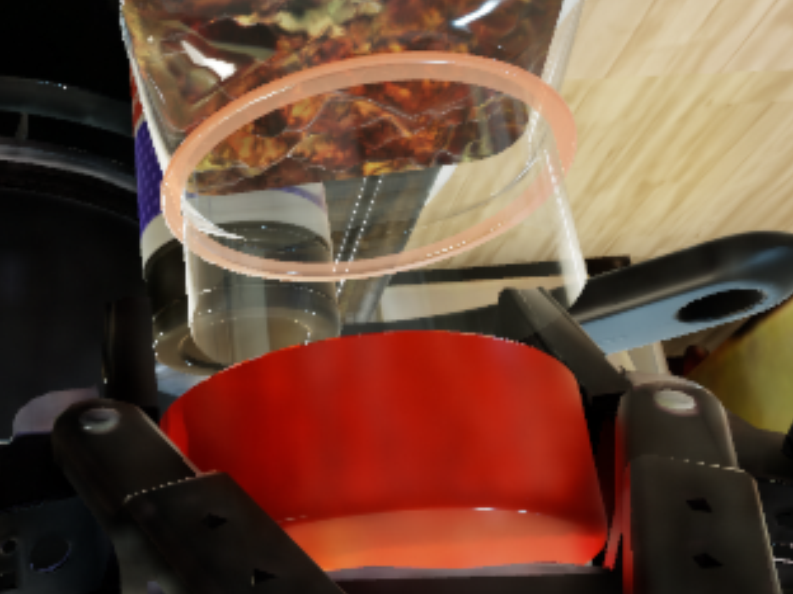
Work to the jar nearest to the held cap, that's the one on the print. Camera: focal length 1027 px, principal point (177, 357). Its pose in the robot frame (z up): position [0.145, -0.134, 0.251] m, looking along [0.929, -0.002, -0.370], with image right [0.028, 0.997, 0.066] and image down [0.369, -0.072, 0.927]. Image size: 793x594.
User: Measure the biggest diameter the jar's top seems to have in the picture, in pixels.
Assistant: 422

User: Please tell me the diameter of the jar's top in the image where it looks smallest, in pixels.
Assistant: 208

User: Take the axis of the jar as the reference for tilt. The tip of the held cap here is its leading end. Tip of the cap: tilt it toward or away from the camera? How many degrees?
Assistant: Toward, 5°

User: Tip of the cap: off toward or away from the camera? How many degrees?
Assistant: Away, 5°

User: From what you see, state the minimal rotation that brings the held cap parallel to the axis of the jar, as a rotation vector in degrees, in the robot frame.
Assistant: [-1, 5, 0]

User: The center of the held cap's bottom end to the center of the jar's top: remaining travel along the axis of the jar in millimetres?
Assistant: 29.6 mm

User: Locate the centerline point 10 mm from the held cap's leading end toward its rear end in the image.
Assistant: (371, 496)

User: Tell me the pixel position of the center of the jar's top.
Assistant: (364, 194)

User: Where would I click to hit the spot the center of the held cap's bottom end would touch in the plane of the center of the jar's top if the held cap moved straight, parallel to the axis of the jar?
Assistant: (335, 233)

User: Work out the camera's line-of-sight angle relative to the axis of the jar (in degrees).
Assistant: 61

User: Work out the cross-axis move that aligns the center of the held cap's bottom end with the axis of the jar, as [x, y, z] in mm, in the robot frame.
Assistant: [-10.8, 2.8, 0.0]

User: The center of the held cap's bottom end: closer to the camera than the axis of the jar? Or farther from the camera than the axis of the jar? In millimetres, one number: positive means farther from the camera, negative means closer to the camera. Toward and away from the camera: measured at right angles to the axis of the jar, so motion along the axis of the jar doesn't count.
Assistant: 10.1

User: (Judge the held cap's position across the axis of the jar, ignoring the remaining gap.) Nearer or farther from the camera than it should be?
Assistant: farther

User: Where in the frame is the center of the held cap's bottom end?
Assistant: (361, 426)

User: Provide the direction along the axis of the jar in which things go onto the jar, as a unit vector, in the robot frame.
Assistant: [0.00, 0.00, -1.00]

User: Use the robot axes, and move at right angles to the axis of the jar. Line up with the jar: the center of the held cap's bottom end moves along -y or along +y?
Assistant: +y
